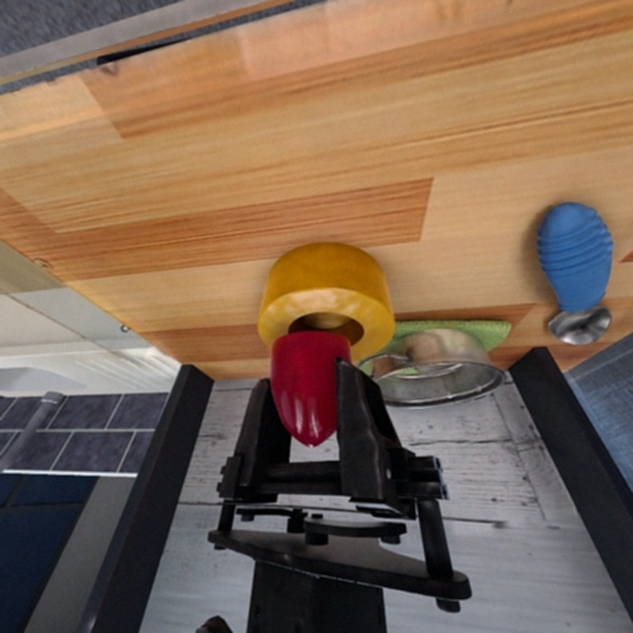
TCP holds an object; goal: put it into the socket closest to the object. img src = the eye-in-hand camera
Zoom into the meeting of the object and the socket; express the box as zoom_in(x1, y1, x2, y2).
zoom_in(170, 250, 390, 470)
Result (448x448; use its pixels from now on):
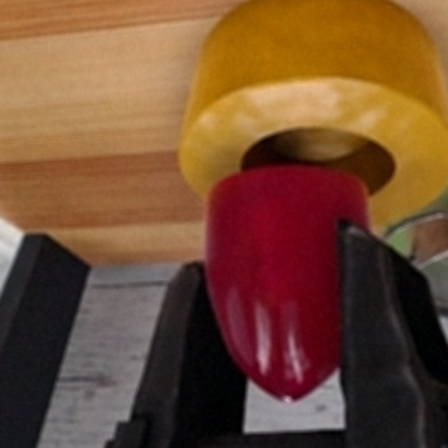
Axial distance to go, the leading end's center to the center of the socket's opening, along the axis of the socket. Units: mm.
10 mm
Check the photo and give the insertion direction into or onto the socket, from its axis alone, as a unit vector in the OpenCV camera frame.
[0.03, -0.80, 0.60]
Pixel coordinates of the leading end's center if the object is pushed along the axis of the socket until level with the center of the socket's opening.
[288, 167]
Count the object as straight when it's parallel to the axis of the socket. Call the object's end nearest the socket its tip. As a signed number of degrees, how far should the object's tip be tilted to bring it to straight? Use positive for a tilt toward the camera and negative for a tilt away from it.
-7.4°
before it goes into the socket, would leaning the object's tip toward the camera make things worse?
yes
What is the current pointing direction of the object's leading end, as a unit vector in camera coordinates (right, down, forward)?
[-0.06, -0.87, 0.49]
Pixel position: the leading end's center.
[286, 199]
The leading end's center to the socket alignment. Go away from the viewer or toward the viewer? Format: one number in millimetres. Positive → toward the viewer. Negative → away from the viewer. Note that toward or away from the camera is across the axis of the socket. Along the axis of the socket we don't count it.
-3
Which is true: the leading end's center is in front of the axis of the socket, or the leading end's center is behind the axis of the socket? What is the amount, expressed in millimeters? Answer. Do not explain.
in front, 3 mm
